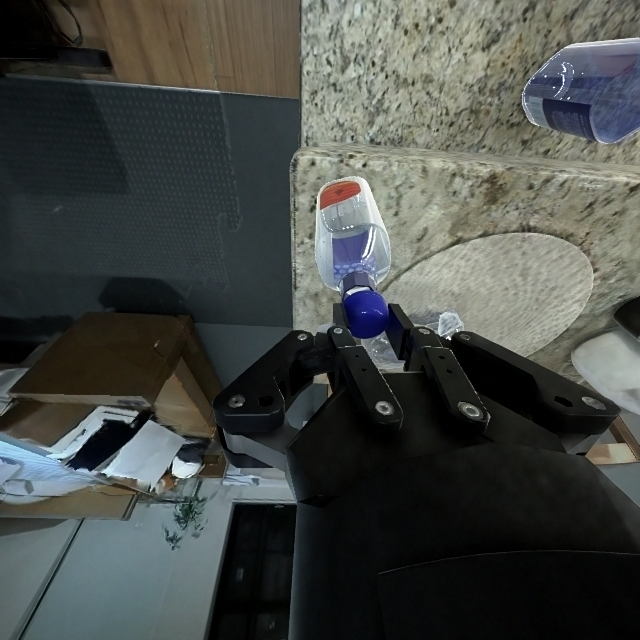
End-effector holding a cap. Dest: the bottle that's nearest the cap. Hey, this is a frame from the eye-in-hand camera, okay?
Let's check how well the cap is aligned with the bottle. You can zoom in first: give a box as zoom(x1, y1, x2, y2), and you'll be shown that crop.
zoom(340, 250, 440, 350)
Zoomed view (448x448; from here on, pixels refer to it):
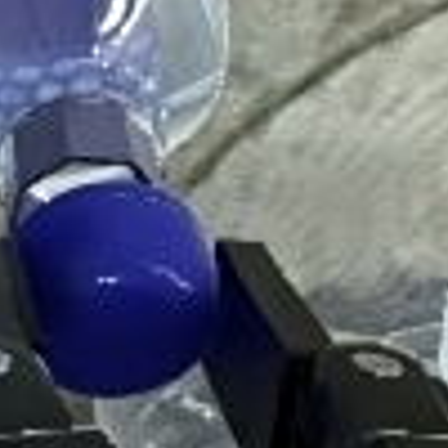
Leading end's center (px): (103, 251)
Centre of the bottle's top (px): (85, 217)
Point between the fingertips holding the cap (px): (106, 300)
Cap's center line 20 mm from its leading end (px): (120, 343)
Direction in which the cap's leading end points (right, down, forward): [-0.01, -0.72, 0.70]
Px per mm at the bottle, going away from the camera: 4.5
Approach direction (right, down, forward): [0.01, -0.72, 0.70]
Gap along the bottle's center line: 8.5 mm
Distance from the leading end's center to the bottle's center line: 1.9 mm
